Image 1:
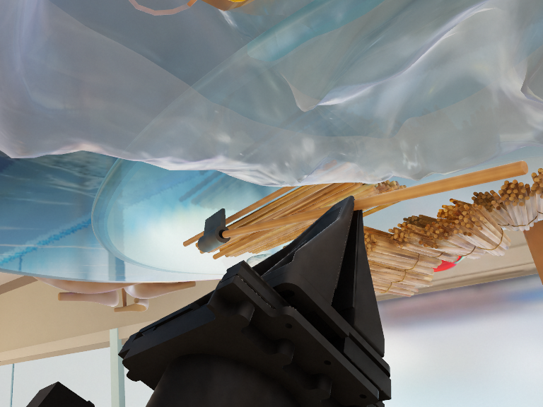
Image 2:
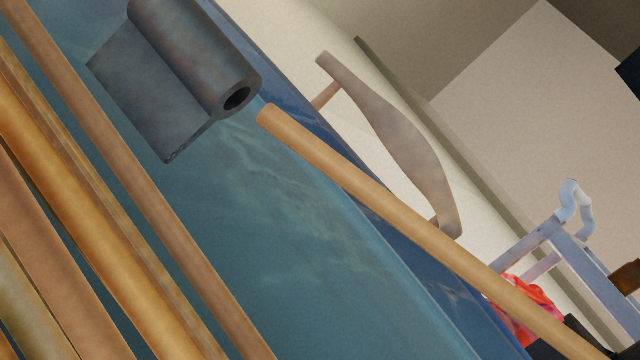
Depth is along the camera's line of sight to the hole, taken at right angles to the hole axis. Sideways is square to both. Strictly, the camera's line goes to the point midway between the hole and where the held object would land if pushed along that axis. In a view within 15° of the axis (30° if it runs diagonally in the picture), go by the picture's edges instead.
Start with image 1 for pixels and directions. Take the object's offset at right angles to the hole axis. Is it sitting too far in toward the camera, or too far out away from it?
Too far in toward the camera

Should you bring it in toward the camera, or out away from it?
Out away from it

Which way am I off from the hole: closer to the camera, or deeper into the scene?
Closer to the camera.

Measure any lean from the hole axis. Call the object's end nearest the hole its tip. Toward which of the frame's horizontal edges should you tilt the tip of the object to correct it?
Toward the bottom edge

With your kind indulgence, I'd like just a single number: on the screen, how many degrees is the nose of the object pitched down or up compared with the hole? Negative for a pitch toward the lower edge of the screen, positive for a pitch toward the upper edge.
+7°

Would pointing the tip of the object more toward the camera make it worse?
No

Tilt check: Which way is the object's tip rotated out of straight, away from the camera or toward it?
The tip is rotated 11° away from the camera.

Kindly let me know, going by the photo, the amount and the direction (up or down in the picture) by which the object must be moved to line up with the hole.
Up, 2 mm

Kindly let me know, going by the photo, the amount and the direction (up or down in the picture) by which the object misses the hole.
Down, 2 mm

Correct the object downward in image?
No
